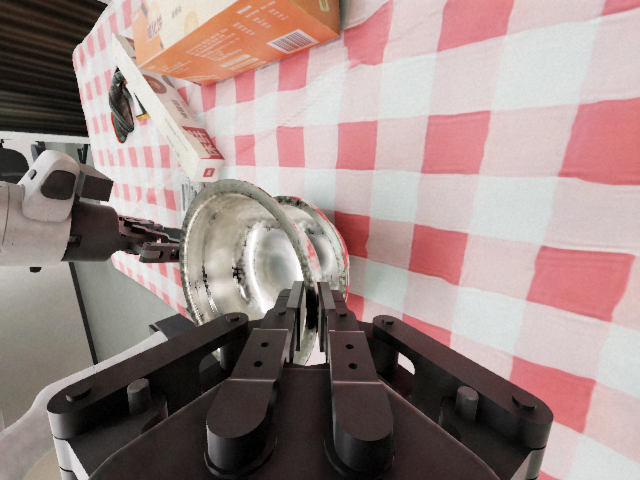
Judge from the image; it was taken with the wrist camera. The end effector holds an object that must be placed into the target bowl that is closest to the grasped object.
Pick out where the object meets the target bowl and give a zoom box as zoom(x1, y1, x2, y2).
zoom(220, 90, 550, 420)
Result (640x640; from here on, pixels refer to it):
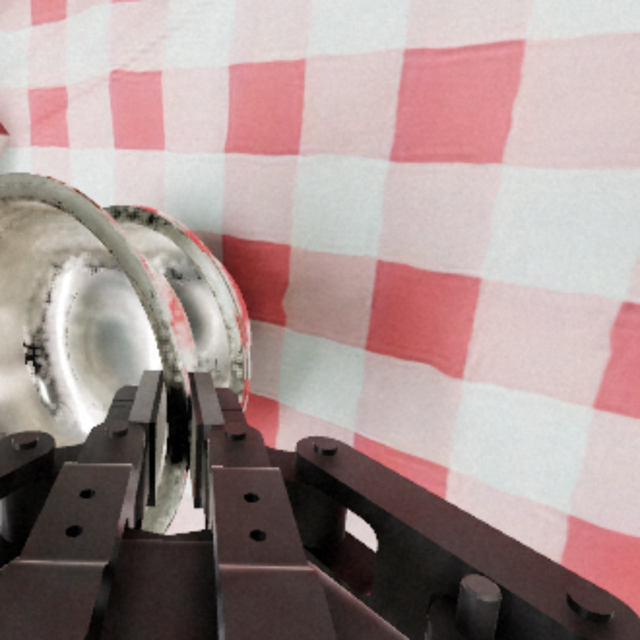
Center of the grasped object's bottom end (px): [117, 347]
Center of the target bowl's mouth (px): [132, 341]
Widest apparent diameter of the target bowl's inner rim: 245 px
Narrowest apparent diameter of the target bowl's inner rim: 162 px
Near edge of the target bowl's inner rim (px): [220, 308]
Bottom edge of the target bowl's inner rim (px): [174, 457]
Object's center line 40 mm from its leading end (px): [35, 375]
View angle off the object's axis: 46°
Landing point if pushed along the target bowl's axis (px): [177, 325]
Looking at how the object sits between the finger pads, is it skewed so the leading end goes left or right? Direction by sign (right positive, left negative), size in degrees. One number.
36
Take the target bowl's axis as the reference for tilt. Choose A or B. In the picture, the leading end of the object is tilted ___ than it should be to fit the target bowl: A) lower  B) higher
A
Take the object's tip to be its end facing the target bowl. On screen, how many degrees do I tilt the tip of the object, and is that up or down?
2°, up
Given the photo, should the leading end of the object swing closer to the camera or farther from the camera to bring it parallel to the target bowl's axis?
Closer
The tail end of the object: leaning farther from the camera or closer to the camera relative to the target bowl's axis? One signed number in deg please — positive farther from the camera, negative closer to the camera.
-5
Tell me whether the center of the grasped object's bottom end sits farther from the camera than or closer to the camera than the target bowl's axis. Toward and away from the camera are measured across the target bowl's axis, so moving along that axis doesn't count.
Closer
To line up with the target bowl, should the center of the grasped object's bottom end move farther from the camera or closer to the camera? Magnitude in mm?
Farther, 33 mm
